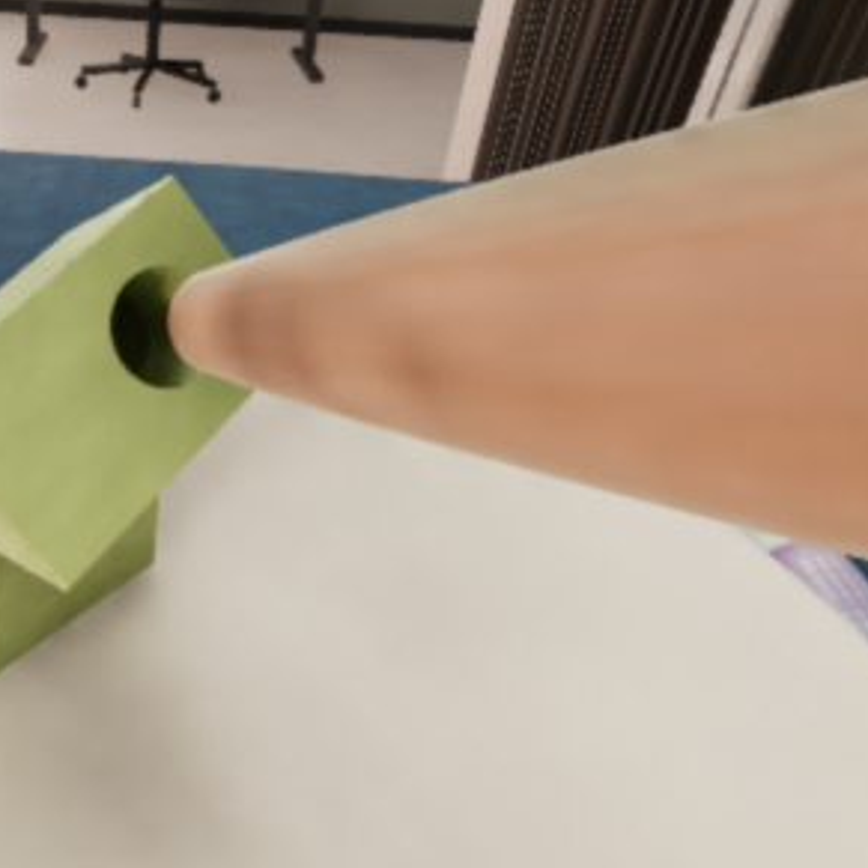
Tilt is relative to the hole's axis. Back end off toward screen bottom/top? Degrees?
Toward screen bottom, 4.2°

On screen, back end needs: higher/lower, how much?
Higher, 4.2°

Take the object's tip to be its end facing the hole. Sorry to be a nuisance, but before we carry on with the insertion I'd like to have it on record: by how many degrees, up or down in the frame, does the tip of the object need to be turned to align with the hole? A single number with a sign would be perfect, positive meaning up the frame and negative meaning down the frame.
-4.2°

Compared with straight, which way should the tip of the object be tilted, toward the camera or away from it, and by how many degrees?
Toward the camera, 6.6°
